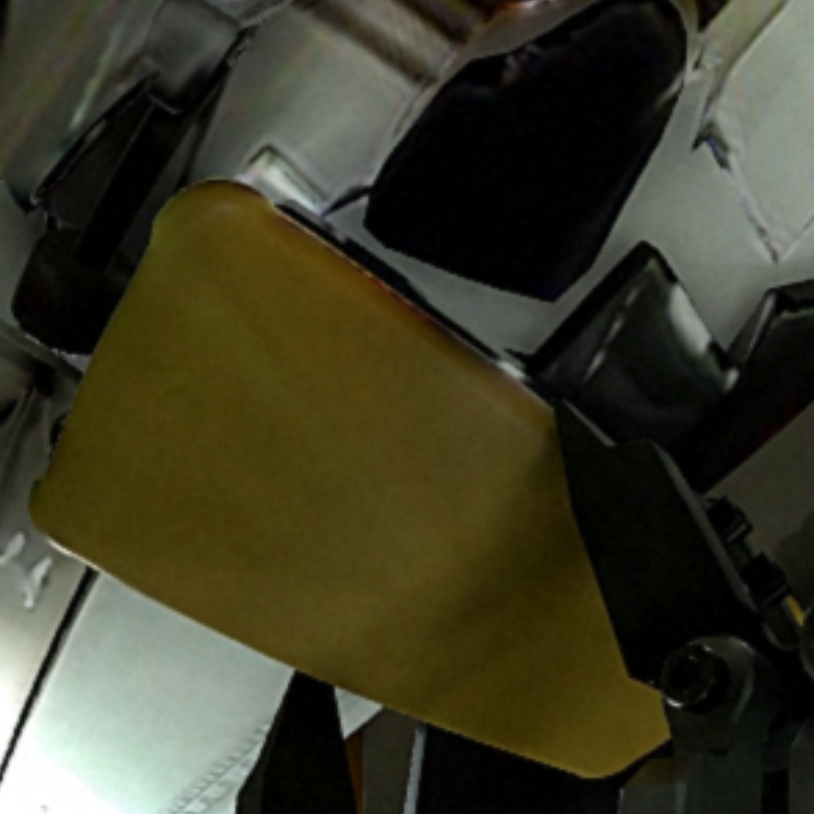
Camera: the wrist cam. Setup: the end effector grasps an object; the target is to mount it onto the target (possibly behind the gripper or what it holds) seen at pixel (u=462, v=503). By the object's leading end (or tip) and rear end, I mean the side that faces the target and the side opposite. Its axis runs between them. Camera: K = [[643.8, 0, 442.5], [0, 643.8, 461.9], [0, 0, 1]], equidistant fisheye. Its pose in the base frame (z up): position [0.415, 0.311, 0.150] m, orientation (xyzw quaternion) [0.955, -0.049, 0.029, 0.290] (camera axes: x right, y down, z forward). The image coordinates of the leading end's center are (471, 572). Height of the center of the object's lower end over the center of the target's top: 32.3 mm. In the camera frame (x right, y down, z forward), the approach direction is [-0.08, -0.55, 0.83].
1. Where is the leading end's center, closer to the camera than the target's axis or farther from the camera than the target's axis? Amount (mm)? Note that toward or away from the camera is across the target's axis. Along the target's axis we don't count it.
6.9 mm closer
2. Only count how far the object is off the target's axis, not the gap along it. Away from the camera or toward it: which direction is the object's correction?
Away from the camera.
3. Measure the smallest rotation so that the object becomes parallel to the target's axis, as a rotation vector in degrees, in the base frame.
[0, 1, 0]
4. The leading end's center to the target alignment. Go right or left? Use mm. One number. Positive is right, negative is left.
+0.9
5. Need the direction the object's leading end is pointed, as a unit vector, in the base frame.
[0.01, 0.00, -1.00]
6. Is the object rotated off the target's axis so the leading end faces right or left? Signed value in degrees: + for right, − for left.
+1
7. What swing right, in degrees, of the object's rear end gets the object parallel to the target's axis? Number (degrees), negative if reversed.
+1
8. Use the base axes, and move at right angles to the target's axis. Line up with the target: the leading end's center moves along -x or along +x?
+x
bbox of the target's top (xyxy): [113, 187, 741, 680]
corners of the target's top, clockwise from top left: (264, 187), (741, 546), (574, 680), (113, 442)
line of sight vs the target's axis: 38 degrees
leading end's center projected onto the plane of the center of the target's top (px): (455, 482)
